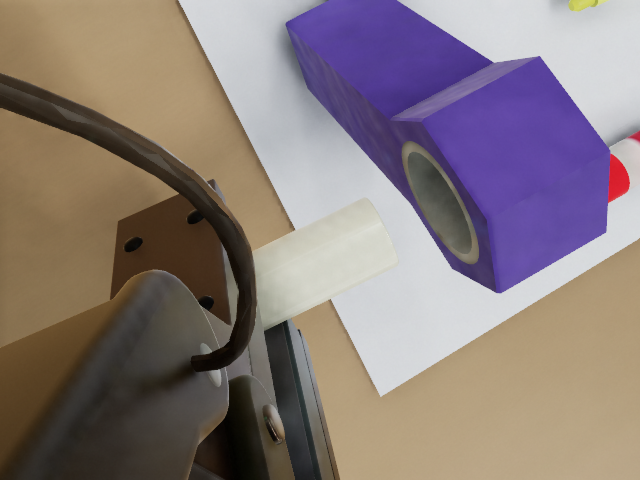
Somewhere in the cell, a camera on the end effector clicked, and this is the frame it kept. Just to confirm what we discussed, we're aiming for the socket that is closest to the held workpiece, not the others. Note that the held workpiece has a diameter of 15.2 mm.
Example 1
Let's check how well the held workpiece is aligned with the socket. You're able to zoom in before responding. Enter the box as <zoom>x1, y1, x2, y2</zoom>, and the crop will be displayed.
<zoom>200, 80, 510, 390</zoom>
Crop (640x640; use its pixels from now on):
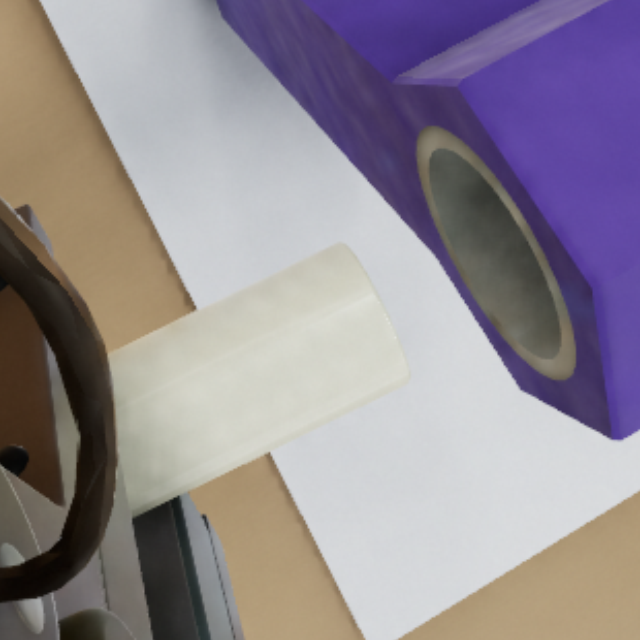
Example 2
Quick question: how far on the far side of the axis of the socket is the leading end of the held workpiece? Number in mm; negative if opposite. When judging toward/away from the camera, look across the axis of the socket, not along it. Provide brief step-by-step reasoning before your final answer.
Leading end at [375, 311], socket at [492, 254]
Gap along the axis ≈ 8.6 mm
Pushed straight in, it lands at [451, 269]
Its miss has a component of 42.0 px farther from the camera
Scale that way ≈ 2.97 px/mm
Offset = 42.0 / 2.97 = 14.1 mm
So: 14.1
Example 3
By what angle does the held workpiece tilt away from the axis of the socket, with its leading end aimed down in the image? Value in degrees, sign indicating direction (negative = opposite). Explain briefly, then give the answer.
Leading end at [375, 311]
20 mm back along its center line: [189, 402]
If it were straight, that would be at [194, 412]
The difference has a component of 11.2 px up in the image
At about 10.48 px/mm, that's 11.2 / 10.48 = 1.1 mm
Its tail end leans asin(1.1 / 20) = 3° that way, so its leading end points down in the image
So: 3
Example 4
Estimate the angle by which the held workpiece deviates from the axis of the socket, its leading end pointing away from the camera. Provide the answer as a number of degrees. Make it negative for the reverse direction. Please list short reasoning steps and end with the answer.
If it were straight, the held workpiece would be seen about 79° from end-on
It's seen about 83° from end-on
Its tail end leans 83 - 79 = 4° farther from the camera, so its leading end points closer to the camera
So: -4
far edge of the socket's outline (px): [464, 270]
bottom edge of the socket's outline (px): [551, 359]
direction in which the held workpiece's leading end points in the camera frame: [0.90, -0.44, 0.04]
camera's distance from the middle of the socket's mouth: 12.3 cm
